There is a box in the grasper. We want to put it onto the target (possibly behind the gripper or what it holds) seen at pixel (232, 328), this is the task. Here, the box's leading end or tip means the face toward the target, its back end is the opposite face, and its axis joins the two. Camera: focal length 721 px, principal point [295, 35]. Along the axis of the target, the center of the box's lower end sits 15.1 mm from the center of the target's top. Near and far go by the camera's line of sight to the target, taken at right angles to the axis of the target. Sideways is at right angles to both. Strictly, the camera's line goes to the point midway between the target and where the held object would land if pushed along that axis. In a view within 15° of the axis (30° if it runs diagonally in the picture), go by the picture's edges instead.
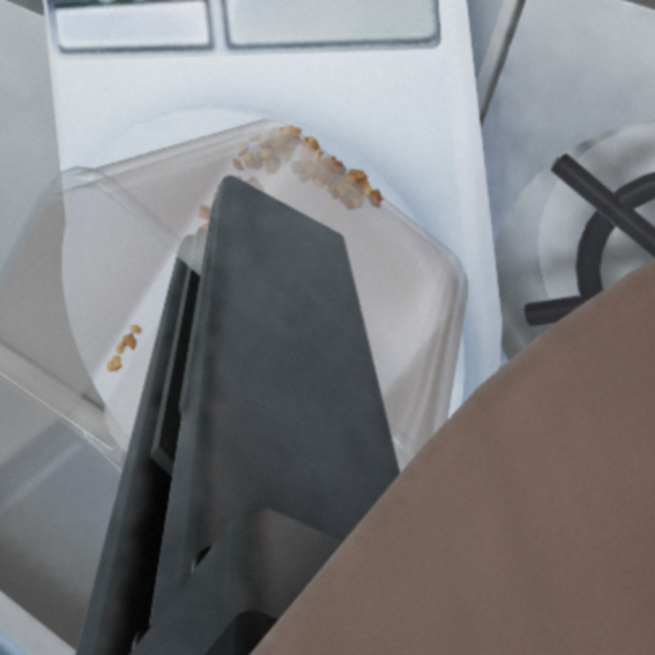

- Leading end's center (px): [250, 353]
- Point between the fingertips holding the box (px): [262, 243]
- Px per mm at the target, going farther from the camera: 2.4
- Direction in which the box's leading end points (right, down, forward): [0.37, -0.09, 0.93]
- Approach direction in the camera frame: [0.43, -0.17, 0.89]
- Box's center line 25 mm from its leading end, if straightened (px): [202, 408]
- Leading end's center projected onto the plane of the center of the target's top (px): [274, 325]

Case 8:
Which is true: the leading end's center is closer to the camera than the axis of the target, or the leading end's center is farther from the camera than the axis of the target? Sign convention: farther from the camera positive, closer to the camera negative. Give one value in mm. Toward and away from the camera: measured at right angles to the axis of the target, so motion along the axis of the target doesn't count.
-12.8

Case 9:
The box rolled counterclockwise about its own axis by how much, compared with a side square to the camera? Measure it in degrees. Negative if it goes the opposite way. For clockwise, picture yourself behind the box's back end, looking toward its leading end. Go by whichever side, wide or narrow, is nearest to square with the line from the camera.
+4

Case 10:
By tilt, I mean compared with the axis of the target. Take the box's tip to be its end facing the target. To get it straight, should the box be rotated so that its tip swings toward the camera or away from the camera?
Toward the camera

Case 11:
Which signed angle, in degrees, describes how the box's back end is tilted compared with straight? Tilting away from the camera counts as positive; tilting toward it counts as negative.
-6°

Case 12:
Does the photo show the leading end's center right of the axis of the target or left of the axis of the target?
Right

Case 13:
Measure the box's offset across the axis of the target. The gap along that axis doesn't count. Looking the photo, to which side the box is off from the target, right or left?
Right
